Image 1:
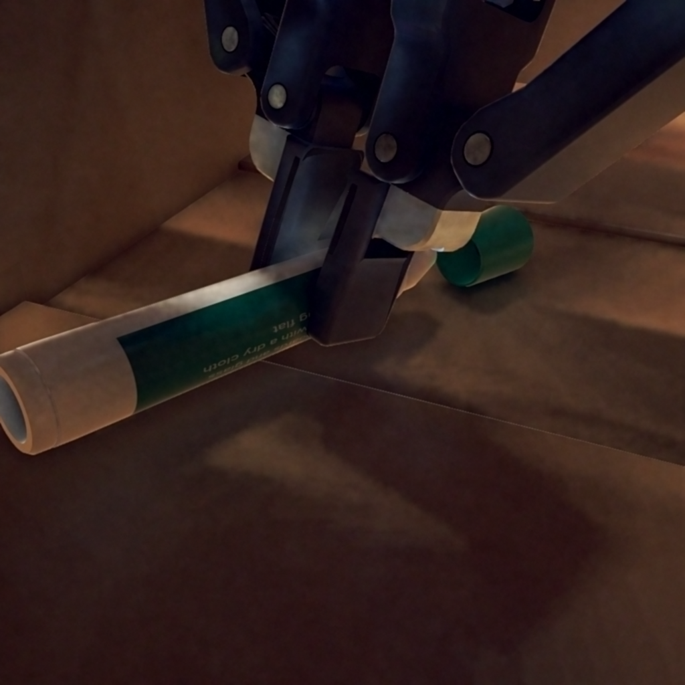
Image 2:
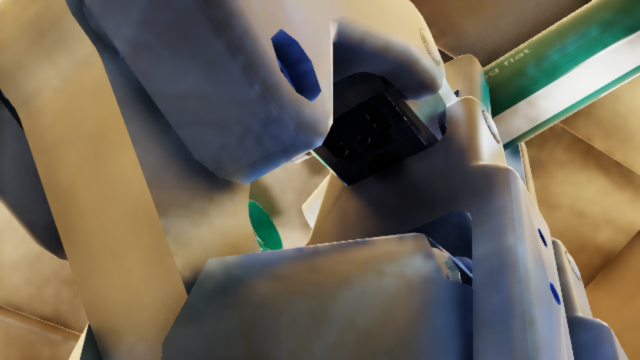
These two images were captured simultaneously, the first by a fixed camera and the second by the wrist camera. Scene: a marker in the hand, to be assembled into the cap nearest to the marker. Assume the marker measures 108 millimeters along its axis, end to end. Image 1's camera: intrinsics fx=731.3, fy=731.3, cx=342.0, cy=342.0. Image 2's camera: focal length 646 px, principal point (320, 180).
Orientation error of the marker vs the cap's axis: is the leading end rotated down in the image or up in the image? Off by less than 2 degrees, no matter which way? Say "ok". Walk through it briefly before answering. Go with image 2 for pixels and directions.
Leading end at (312, 220)
50 mm back along its center line: (505, 103)
If it were straight, that would be at (503, 101)
The difference has a component of 3.0 px down in the image
At about 4.68 px/mm, that's 3.0 / 4.68 = 0.6 mm
Its rear end leans asin(0.6 / 50) = 1° that way, so its leading end points up in the image
=> ok

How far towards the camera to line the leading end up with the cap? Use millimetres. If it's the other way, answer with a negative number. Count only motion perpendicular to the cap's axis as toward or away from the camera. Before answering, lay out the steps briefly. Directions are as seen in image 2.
Image 2: leading end at (312, 220), cap at (264, 227)
Image 1: leading end at (424, 251), cap at (458, 258)
Let g be the gap along the axis, d the offset away from image 2's camera, and s the offset downward in image 2
s ≈ 4.5 mm
In image 2 it looks 10.2 mm out along the axis: 0.95 g + 0.32 d = 10.2
In image 1 it looks 7.2 mm out along the axis: 0.63 g + 0.71 d + 0.3 s = 7.2
Solving: g = 11.4 mm, d = -1.8 mm
=> -1.8
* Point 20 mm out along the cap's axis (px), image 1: (410, 278)
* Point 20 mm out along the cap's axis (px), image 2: (334, 183)
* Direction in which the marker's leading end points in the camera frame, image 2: [-0.83, 0.51, 0.22]
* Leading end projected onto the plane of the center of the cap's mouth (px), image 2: (272, 244)
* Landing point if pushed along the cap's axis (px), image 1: (451, 241)
